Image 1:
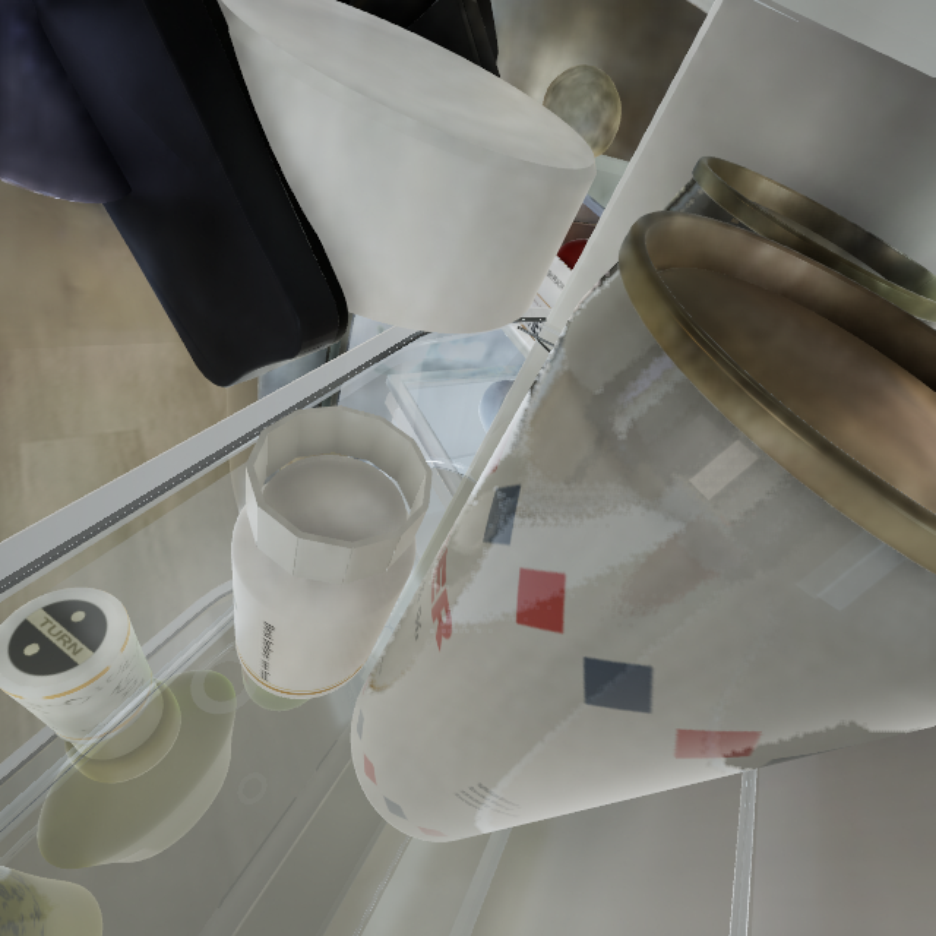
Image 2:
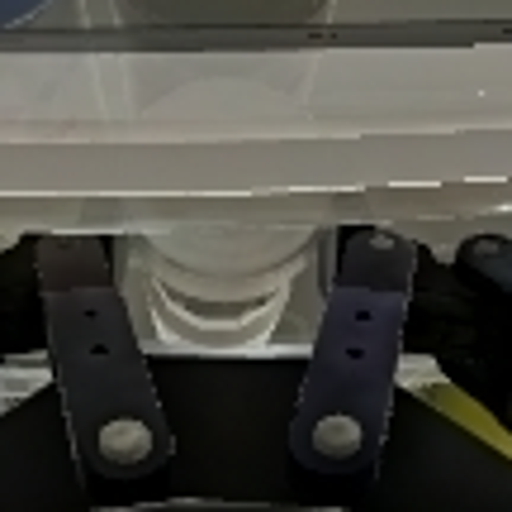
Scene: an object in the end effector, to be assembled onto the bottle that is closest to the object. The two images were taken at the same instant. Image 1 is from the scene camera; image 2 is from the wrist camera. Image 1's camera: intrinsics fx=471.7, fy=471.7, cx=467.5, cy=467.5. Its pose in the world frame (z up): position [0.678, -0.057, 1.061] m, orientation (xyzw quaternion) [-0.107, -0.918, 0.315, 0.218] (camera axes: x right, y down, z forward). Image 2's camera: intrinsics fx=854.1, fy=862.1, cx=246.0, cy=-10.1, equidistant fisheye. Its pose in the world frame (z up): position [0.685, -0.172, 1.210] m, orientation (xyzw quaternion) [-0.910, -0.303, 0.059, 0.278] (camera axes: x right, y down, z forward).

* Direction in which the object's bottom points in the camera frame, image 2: [-0.04, 0.55, 0.83]
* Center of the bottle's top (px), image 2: (220, 252)
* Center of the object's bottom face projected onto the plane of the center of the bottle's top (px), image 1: (338, 460)
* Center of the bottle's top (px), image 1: (346, 468)
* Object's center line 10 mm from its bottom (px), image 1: (407, 155)
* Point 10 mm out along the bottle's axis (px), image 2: (221, 242)

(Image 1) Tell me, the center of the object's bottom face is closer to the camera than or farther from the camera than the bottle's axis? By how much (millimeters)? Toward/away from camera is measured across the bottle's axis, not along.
1.8 mm farther

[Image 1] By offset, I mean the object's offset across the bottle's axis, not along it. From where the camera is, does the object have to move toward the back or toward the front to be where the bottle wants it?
front
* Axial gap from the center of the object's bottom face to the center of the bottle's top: 49.2 mm
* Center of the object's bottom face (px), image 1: (388, 233)
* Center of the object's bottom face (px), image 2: (225, 203)
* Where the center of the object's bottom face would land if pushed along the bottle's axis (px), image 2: (218, 261)

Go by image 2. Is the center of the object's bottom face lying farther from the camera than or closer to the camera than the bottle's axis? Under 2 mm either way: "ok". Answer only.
Closer

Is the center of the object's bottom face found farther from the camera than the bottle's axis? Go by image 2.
No
